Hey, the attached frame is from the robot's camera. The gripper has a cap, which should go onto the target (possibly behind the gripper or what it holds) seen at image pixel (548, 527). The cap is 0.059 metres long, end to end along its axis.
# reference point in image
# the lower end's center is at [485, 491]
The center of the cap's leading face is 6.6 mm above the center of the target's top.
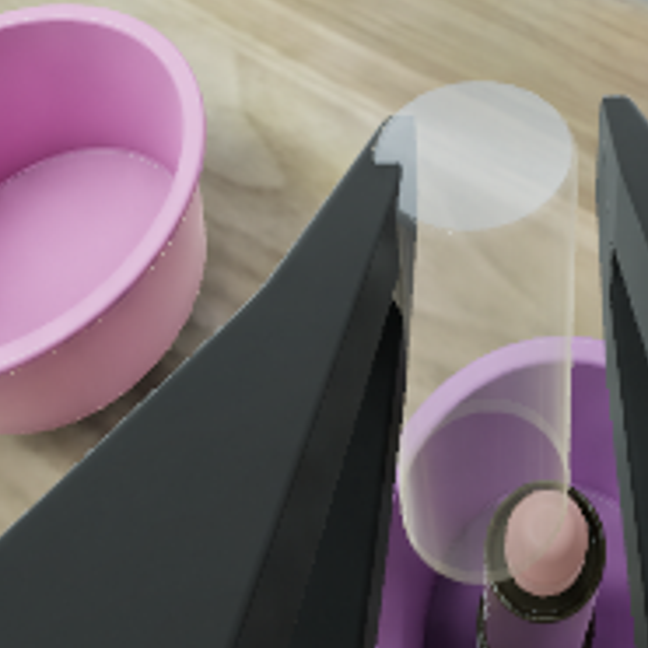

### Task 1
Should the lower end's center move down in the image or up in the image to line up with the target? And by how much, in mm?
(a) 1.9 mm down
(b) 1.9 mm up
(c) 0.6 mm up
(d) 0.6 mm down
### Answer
a
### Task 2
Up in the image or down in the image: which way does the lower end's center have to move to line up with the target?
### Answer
Down
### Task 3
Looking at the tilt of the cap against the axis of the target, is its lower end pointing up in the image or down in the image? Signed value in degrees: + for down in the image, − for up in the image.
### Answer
13
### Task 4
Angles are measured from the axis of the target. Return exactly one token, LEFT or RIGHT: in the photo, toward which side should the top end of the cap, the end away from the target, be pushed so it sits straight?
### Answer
RIGHT
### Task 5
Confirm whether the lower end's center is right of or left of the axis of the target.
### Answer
Left
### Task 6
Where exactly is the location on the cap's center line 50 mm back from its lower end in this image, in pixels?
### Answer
[483, 213]
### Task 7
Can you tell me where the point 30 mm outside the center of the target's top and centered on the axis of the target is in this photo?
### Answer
[562, 448]
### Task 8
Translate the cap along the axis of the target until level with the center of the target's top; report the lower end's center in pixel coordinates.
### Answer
[485, 507]
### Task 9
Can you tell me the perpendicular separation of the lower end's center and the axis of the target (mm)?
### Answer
8.3 mm
